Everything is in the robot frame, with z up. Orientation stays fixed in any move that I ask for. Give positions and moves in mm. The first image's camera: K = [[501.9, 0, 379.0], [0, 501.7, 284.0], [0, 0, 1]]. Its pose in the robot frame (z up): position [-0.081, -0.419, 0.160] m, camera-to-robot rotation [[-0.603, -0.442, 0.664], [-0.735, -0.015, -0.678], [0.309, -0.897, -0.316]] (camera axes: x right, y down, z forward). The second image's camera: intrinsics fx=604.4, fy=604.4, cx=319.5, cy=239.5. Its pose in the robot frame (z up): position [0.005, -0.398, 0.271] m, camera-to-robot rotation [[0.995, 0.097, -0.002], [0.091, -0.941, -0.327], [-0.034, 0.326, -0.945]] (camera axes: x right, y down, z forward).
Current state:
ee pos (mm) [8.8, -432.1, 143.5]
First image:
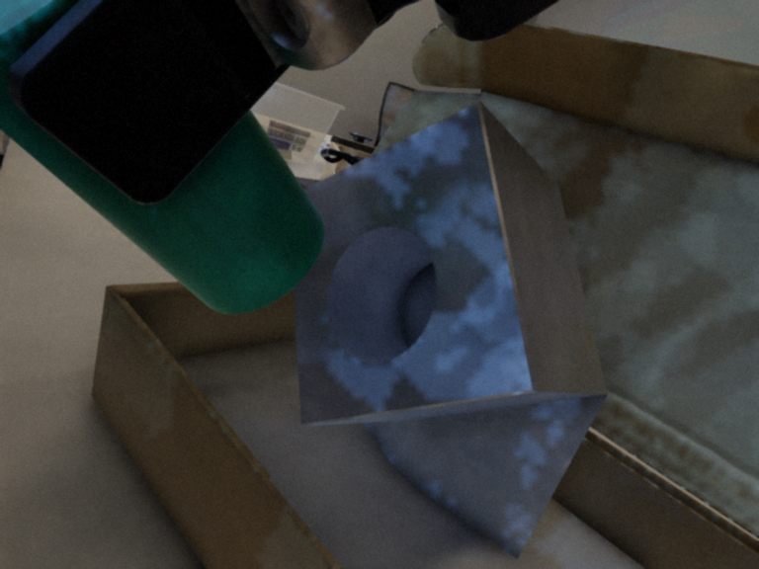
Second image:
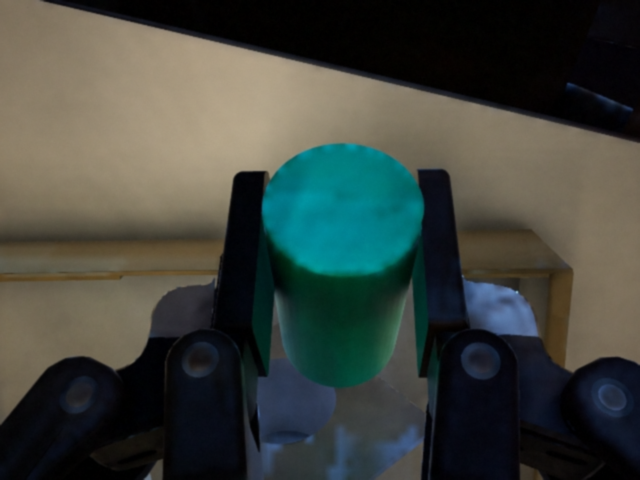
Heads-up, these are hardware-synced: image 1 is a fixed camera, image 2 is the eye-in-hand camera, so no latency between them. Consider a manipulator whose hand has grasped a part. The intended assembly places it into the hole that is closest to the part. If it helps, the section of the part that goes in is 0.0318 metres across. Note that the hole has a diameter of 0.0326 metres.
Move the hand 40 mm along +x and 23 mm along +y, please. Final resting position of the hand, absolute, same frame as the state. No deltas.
[48.8, -409.1, 143.5]

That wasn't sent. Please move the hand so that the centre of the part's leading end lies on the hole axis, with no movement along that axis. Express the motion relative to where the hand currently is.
[-16.4, -2.1, 2.7]
